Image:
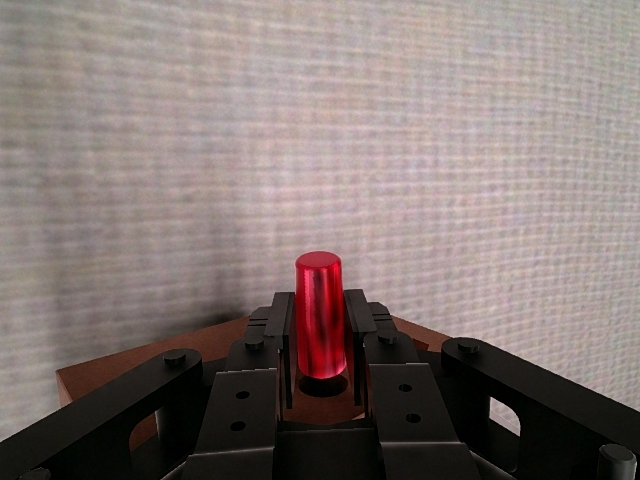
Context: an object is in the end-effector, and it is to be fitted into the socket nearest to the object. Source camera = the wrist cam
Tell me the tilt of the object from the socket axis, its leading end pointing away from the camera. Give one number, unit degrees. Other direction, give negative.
+10
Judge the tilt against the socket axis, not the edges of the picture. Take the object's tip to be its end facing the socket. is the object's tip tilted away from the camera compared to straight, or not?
yes
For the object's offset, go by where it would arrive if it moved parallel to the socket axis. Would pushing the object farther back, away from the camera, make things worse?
Yes
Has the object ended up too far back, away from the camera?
Yes
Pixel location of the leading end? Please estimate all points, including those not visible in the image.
(322, 363)
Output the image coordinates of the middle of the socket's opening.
(323, 383)
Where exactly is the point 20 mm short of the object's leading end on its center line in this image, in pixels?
(320, 315)
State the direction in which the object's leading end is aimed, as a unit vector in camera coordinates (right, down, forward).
[0.03, 0.93, 0.37]
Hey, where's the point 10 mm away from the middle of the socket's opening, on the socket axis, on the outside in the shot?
(322, 357)
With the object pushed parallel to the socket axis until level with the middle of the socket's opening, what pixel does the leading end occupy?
(322, 380)
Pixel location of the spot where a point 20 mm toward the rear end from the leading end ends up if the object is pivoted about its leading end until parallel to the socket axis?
(321, 310)
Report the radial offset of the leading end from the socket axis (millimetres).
2
